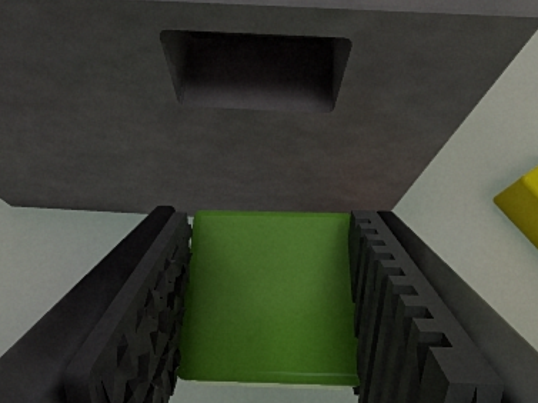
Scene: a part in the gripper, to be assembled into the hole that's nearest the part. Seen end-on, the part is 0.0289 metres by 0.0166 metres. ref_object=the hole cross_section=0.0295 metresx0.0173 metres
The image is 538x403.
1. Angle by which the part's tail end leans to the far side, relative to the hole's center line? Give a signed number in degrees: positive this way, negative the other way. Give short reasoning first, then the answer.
If it were straight, the part would be seen about 69° from end-on
It's seen about 65° from end-on
Its tail end leans 69 - 65 = 4° to the near side, so its leading end points to the far side
So: -4
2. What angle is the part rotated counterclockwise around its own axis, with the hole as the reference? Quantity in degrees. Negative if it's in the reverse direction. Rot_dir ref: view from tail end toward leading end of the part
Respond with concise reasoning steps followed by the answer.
Across its leading end, its midline runs from (200, 226) to (345, 230)
Matched to the hole, that would run from (199, 226) to (345, 230)
So it's rolled about 1° counterclockwise
So: +1
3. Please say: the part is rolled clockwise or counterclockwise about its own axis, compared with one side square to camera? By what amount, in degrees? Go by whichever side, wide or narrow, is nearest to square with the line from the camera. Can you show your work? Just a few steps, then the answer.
Across its leading end, its midline runs from (200, 226) to (345, 230)
Square to the camera, that would run from (200, 227) to (345, 229)
So it's rolled about 0°
So: 0 deg
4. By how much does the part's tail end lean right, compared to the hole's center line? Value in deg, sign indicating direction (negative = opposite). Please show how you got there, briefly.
Leading end at (272, 228)
20 mm back along its center line: (270, 331)
If it were straight, that would be at (267, 332)
The difference has a component of 3.1 px right
At about 5.62 px/mm, that's 3.1 / 5.62 = 0.6 mm
Its tail end leans asin(0.6 / 20) = 2° that way, so its leading end points left
So: +2
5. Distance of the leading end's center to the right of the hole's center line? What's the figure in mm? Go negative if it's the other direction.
+4.9
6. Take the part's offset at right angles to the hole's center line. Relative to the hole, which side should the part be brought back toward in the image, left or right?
Left
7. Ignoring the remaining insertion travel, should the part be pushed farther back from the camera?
No.
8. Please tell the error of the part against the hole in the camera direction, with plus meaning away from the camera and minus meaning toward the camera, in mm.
+19.2 mm
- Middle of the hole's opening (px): (255, 76)
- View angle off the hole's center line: 47 deg
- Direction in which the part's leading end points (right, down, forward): [0.03, -0.91, 0.42]
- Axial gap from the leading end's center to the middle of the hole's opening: 20.0 mm
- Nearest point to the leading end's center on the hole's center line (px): (246, 180)
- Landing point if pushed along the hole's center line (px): (276, 142)
